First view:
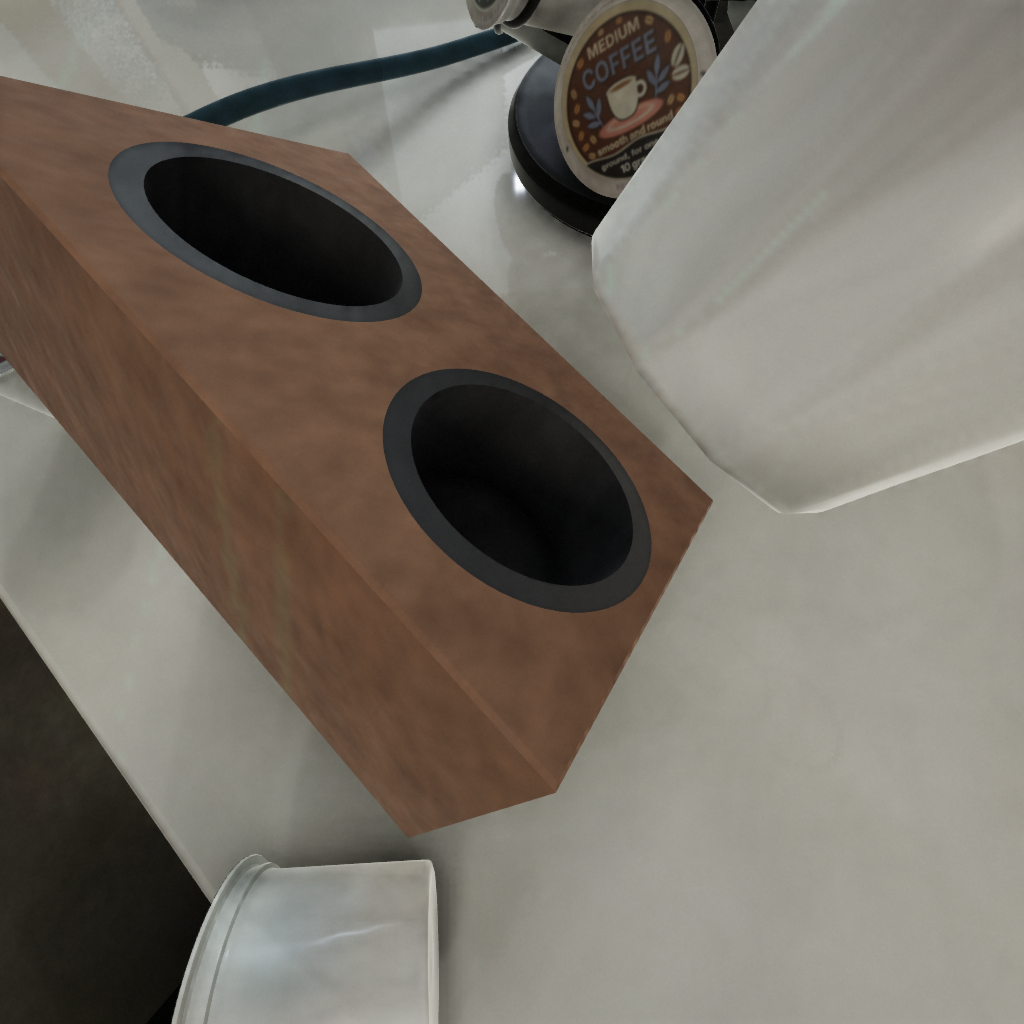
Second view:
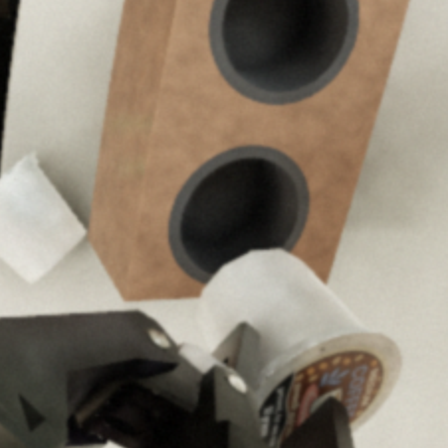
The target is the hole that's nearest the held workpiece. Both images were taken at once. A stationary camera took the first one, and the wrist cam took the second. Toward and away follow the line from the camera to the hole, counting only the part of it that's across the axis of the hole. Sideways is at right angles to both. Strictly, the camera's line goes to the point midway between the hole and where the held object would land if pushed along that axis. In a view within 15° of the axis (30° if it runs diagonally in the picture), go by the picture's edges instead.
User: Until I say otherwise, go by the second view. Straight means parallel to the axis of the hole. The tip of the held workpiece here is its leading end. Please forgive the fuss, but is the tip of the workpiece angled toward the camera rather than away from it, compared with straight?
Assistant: Yes

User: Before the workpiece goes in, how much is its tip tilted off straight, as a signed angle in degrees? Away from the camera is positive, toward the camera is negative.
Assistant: -6.4°

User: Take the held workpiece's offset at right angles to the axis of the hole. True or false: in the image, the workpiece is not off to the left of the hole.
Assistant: False

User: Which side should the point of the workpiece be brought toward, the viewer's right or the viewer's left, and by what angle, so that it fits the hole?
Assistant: The viewer's left, 6.2°
